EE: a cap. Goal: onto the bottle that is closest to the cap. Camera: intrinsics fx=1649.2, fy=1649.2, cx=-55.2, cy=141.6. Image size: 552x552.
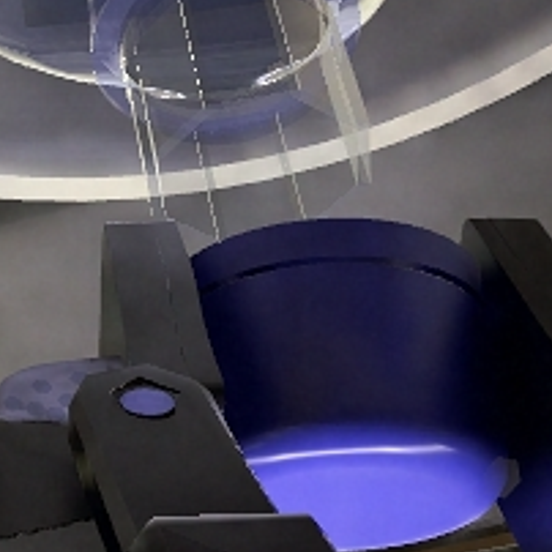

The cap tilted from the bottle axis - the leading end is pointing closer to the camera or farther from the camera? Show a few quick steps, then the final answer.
Leading end at (318, 294)
20 mm back along its center line: (339, 484)
If it were straight, that would be at (364, 464)
The difference has a component of 18.8 px farther from the camera
At about 5.56 px/mm, that's 18.8 / 5.56 = 3.4 mm
Its rear end leans asin(3.4 / 20) = 10° that way, so its leading end points closer to the camera
Answer: closer
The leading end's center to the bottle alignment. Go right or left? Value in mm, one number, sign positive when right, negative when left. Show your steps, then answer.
Leading end at (318, 294), bottle at (258, 173)
Gap along the axis ≈ 19.0 mm
Pushed straight on, it lands at (282, 157)
Its miss has a component of 26.5 px right
Scale that way ≈ 9.29 px/mm
Offset = 26.5 / 9.29 = 2.9 mm
Answer: -2.9
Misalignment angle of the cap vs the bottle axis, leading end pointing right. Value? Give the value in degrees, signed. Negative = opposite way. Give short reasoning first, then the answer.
Leading end at (318, 294)
20 mm back along its center line: (339, 484)
If it were straight, that would be at (364, 464)
The difference has a component of 29.3 px left
At about 10.87 px/mm, that's 29.3 / 10.87 = 2.7 mm
Its rear end leans asin(2.7 / 20) = 8° that way, so its leading end points right
Answer: 8
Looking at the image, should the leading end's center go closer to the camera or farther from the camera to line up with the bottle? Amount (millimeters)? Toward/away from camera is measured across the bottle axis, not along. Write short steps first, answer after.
Leading end at (318, 294), bottle at (258, 173)
Gap along the axis ≈ 19.0 mm
Pushed straight on, it lands at (282, 157)
Its miss has a component of 9.6 px closer to the camera
Scale that way ≈ 6.0 px/mm
Offset = 9.6 / 6.0 = 1.6 mm
Answer: 1.6 mm farther
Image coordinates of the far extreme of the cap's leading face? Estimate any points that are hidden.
(337, 357)
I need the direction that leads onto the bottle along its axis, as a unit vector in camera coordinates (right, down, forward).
[-0.06, -0.72, 0.69]
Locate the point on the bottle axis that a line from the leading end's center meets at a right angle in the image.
(293, 310)
